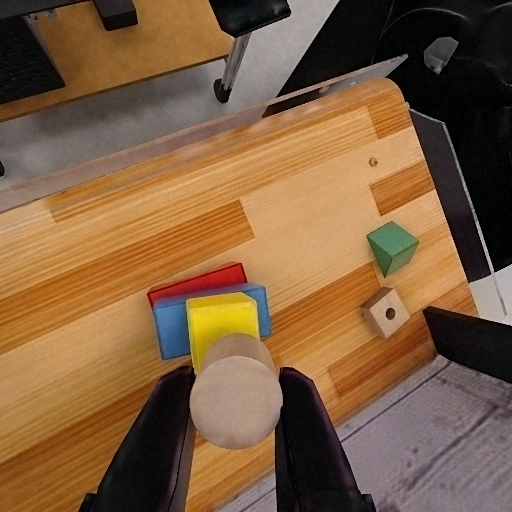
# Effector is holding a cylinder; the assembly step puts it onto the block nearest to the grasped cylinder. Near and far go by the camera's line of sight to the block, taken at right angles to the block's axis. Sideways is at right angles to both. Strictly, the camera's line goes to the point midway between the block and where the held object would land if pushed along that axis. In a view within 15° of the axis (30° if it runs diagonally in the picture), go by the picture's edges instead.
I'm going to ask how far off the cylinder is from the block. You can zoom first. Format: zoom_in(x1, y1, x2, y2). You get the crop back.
zoom_in(120, 230, 320, 430)
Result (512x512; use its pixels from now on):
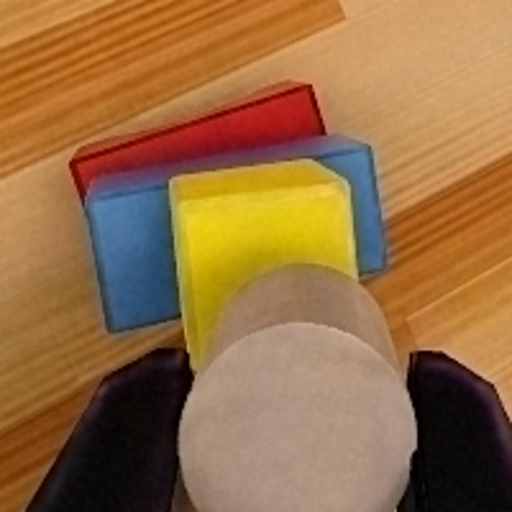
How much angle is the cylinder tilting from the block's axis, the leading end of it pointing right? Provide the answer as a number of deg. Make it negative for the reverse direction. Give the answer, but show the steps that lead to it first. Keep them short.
Leading end at (301, 351)
20 mm back along its center line: (299, 407)
If it were straight, that would be at (332, 408)
The difference has a component of 28.0 px left
At about 7.93 px/mm, that's 28.0 / 7.93 = 3.5 mm
Its tail end leans asin(3.5 / 20) = 10° that way, so its leading end points right
=> 10
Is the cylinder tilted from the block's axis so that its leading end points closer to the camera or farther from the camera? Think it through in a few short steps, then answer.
Leading end at (301, 351)
20 mm back along its center line: (299, 407)
If it were straight, that would be at (332, 408)
The difference has a component of 18.5 px closer to the camera
At about 7.17 px/mm, that's 18.5 / 7.17 = 2.6 mm
Its tail end leans asin(2.6 / 20) = 7° that way, so its leading end points farther from the camera
=> farther
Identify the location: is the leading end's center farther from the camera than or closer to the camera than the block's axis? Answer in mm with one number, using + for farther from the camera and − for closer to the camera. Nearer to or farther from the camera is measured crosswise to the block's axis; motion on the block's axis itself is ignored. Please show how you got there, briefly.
Leading end at (301, 351), block at (273, 275)
Gap along the axis ≈ 10.6 mm
Pushed straight on, it lands at (288, 328)
Its miss has a component of 52.5 px farther from the camera
Scale that way ≈ 5.64 px/mm
Offset = 52.5 / 5.64 = 9.3 mm
=> 9.3
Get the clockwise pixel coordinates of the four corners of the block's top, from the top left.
(174, 204), (351, 179), (365, 341), (191, 376)
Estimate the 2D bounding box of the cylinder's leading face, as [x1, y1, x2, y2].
[210, 261, 390, 441]
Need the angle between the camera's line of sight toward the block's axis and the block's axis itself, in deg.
19°
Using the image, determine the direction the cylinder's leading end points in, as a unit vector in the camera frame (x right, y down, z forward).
[-0.05, 0.02, 1.00]
